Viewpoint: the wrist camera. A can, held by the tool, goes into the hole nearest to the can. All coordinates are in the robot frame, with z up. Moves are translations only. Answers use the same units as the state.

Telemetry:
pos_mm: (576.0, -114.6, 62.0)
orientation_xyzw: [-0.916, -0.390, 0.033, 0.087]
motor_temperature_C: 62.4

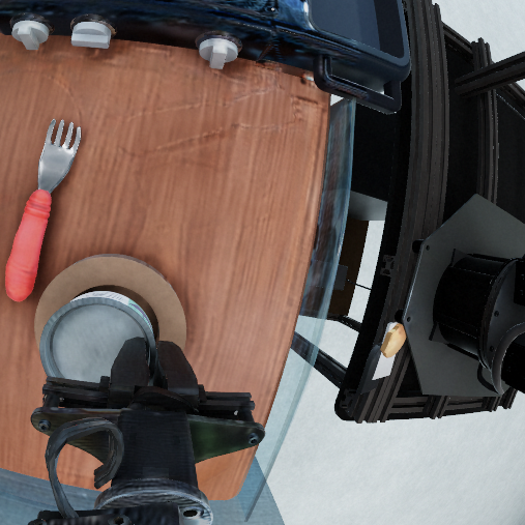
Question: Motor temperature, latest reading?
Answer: 62.4 C

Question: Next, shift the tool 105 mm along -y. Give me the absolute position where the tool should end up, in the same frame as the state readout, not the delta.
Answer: (576.0, -219.6, 62.0)
